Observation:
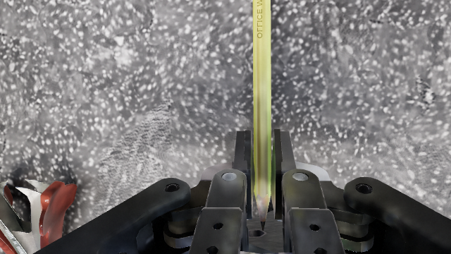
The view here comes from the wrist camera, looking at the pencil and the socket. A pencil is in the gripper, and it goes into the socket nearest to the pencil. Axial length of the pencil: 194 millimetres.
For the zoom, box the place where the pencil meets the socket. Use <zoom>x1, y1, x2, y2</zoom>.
<zoom>220, 154, 320, 254</zoom>
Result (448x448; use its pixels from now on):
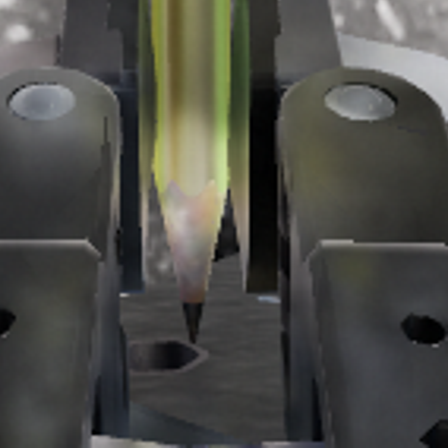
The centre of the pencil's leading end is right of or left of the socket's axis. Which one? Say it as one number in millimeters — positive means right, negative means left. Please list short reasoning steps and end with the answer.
Leading end at (193, 342), socket at (156, 356)
Gap along the axis ≈ 0.1 mm
Pushed straight in, it lands at (193, 343)
Its miss has a component of 37.6 px right
Scale that way ≈ 9.95 px/mm
Offset = 37.6 / 9.95 = 3.8 mm
=> 3.8
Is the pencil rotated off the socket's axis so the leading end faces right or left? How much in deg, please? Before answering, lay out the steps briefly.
Leading end at (193, 342)
30 mm back along its center line: (191, 51)
If it were straight, that would be at (173, 51)
The difference has a component of 17.6 px right
At about 10.0 px/mm, that's 17.6 / 10.0 = 1.8 mm
Its rear end leans asin(1.8 / 30) = 3° that way, so its leading end points left
=> 3 deg left
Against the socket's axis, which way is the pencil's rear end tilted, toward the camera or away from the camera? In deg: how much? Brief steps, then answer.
If it were straight, the pencil would be seen about 70° from end-on
It's seen about 70° from end-on
Its rear end leans 70 - 70 = 0°
=> 0 deg
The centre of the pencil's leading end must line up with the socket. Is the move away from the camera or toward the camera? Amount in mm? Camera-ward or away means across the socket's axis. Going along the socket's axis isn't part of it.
3.1 mm toward
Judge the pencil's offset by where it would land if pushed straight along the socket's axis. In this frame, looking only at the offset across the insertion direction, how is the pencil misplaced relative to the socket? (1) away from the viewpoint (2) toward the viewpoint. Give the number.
1
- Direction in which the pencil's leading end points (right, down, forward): [0.01, 1.00, 0.07]
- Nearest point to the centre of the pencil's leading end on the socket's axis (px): (156, 355)
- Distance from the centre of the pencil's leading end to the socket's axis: 4.9 mm
